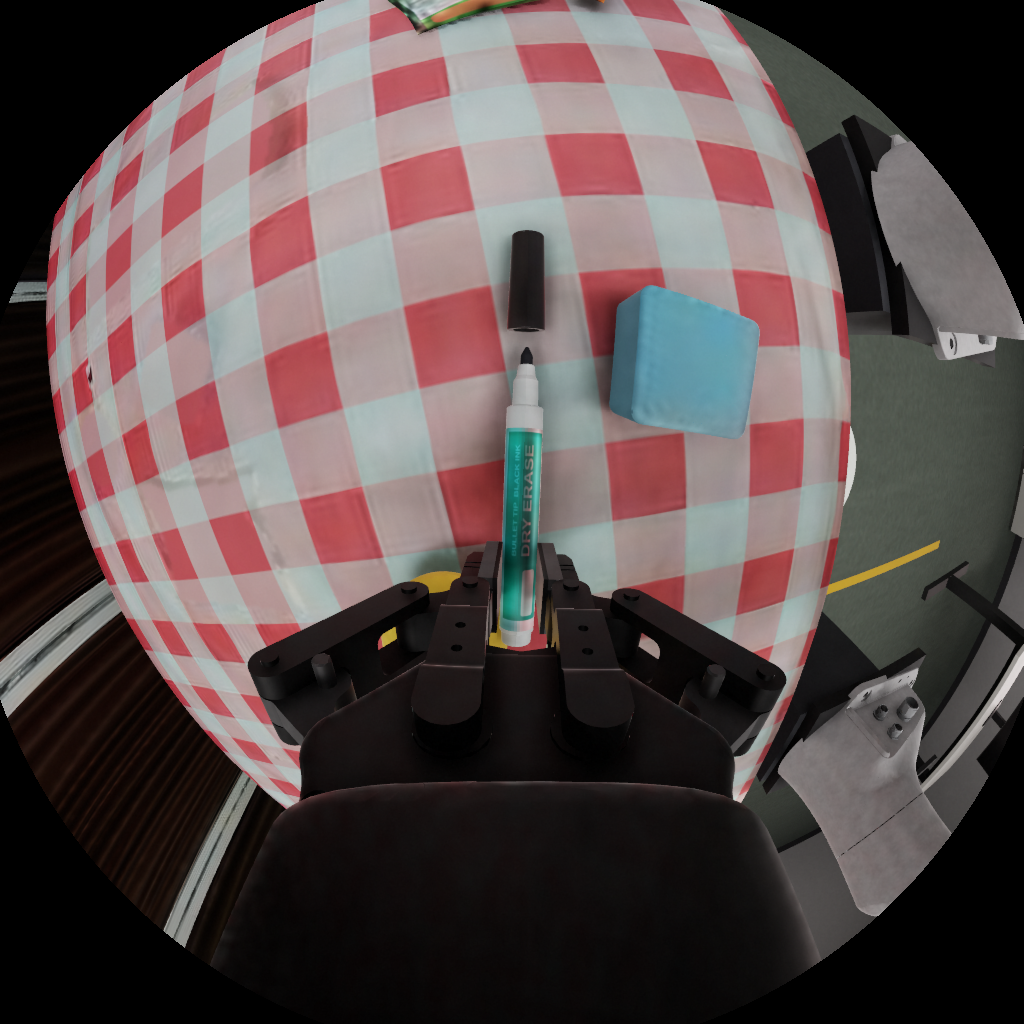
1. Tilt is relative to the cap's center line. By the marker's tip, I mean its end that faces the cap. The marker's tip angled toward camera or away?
away
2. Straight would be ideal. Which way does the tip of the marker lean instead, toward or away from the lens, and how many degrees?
Away from the lens, 14°
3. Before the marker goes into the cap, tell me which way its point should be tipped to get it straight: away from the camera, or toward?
Toward
